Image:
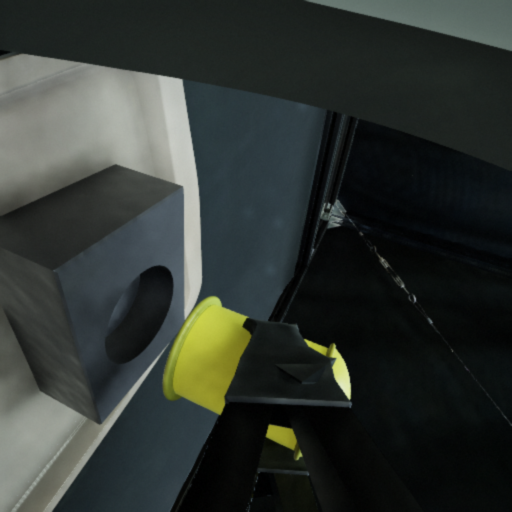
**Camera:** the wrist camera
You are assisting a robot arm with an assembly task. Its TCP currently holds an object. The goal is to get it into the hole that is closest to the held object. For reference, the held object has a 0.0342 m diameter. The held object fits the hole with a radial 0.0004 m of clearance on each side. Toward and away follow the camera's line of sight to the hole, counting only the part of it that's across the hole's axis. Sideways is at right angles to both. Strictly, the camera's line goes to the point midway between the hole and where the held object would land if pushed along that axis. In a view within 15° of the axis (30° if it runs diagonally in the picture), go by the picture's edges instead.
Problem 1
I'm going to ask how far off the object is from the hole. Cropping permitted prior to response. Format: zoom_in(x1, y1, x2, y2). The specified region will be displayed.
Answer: zoom_in(40, 240, 260, 460)
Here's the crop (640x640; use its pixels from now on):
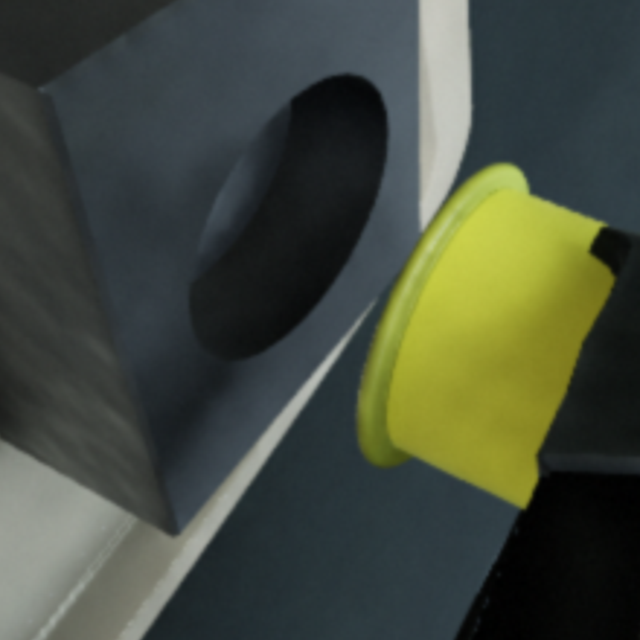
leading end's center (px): (446, 308)
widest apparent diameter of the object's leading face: 328 px
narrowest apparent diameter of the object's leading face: 105 px
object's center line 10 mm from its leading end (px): (527, 343)
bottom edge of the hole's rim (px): (224, 360)
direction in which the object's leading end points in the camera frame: [-0.91, -0.31, 0.26]
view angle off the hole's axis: 62°
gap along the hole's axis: 21.1 mm
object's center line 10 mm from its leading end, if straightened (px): (526, 344)
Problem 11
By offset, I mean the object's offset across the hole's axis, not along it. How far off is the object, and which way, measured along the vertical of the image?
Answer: 2.6 mm toward the bottom
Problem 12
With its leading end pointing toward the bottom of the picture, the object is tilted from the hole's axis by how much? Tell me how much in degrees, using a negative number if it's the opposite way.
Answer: 1
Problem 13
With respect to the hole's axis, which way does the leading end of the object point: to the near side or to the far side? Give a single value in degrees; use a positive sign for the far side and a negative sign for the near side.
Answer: 1
